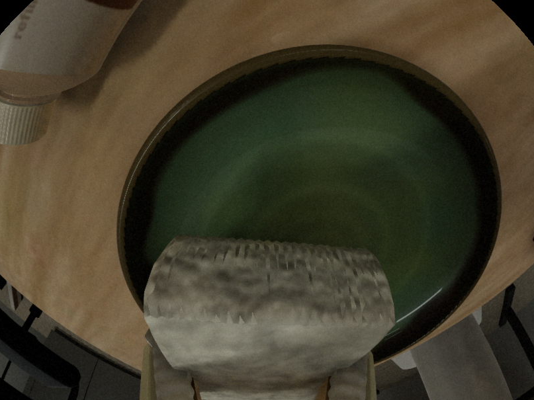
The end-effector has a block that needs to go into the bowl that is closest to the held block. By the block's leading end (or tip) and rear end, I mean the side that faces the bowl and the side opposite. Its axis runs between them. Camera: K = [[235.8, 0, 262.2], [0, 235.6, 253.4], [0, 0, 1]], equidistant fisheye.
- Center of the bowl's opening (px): (335, 298)
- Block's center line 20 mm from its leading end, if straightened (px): (261, 365)
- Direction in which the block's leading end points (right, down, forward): [0.00, -0.68, 0.73]
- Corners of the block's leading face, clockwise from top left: (172, 231), (371, 246), (301, 365), (206, 361)
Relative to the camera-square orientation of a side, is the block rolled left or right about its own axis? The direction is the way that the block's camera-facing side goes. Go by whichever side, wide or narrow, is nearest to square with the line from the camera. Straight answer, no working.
Right
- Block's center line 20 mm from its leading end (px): (261, 366)
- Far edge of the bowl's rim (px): (328, 374)
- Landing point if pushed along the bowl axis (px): (261, 314)
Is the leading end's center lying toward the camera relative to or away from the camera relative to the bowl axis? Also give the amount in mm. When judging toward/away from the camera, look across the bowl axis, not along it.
5 mm away
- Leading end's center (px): (261, 326)
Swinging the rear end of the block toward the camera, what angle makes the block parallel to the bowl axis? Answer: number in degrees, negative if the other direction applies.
4
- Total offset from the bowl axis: 36 mm
